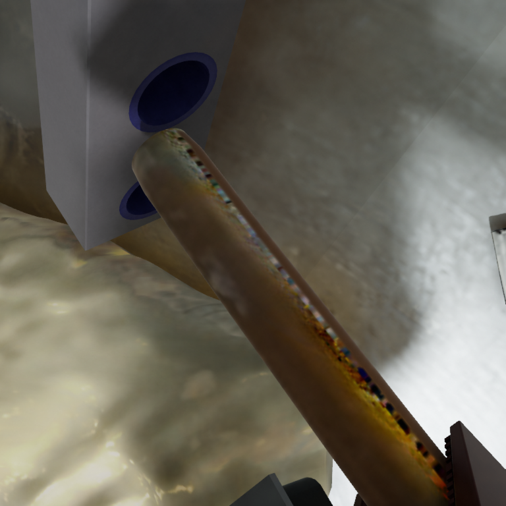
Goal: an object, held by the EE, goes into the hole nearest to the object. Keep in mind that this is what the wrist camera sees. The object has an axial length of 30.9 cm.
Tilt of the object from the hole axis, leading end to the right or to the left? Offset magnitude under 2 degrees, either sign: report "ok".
ok

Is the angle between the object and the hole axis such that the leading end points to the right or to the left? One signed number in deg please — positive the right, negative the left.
-1

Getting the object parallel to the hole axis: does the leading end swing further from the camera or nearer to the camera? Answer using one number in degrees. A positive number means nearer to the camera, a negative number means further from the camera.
3

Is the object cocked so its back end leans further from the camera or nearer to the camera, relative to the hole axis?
Nearer
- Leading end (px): (157, 149)
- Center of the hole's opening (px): (174, 94)
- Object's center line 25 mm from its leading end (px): (193, 195)
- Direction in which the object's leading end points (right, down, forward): [-0.58, -0.75, 0.33]

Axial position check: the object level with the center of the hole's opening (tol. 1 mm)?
No
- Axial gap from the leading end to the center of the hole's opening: 15.5 mm
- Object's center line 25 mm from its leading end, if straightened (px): (193, 197)
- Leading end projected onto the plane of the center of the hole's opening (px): (136, 121)
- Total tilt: 3 degrees
